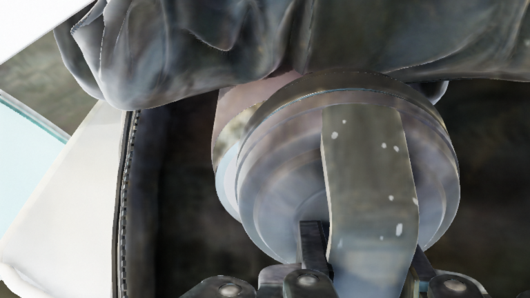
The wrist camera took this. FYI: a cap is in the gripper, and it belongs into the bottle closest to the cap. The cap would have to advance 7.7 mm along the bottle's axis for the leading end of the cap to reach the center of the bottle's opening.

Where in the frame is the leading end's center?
[339, 145]
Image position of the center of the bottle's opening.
[303, 187]
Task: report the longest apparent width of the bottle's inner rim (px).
161
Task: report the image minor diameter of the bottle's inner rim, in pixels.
107
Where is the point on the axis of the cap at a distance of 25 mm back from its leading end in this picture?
[345, 192]
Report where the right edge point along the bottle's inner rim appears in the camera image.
[385, 183]
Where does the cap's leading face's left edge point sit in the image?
[249, 152]
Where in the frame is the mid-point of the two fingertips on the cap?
[347, 249]
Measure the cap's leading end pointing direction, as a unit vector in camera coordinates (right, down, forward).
[0.02, -0.65, 0.76]
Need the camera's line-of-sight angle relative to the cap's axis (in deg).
41
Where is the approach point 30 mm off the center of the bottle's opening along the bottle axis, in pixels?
[305, 244]
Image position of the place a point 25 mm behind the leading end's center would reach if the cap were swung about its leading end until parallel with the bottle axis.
[344, 195]
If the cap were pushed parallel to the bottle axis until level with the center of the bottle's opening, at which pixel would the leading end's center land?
[337, 132]
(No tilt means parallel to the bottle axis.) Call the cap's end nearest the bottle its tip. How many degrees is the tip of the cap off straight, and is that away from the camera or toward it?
3°, away from the camera
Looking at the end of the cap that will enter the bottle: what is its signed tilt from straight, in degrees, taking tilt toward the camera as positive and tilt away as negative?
-3°
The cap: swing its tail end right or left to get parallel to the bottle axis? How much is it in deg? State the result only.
1° left
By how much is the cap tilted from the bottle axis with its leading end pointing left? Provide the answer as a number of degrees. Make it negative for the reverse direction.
1
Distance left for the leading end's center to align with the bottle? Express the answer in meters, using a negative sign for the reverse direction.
0.0153
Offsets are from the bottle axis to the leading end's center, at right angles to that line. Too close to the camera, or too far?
Too close.
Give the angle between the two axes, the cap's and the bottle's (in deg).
4
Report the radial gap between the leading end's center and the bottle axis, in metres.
0.0350
